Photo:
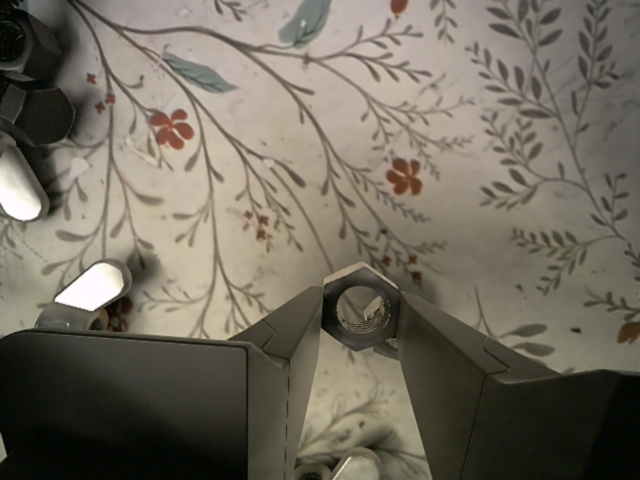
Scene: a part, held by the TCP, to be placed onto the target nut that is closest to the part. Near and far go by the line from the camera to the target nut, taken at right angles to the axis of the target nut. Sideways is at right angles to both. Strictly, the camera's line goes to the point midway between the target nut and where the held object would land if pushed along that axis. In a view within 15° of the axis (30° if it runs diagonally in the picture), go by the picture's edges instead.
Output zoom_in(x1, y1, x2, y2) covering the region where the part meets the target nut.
zoom_in(220, 200, 480, 460)
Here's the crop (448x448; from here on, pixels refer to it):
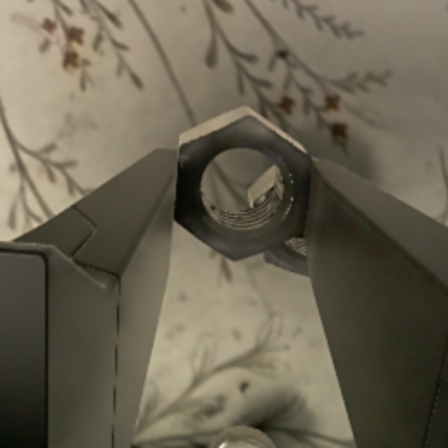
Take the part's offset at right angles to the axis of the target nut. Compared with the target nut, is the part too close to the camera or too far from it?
Too close
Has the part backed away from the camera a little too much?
No
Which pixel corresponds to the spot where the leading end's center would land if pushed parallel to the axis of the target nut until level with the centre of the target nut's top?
(232,159)
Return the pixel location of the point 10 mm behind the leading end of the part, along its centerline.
(241,187)
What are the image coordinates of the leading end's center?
(237,172)
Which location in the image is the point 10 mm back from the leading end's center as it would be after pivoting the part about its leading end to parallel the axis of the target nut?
(242,186)
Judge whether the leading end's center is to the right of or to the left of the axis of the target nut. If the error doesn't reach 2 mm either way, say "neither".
Left
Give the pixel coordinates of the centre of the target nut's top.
(313,223)
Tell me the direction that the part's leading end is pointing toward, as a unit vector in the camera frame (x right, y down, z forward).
[0.02, -0.10, 0.99]
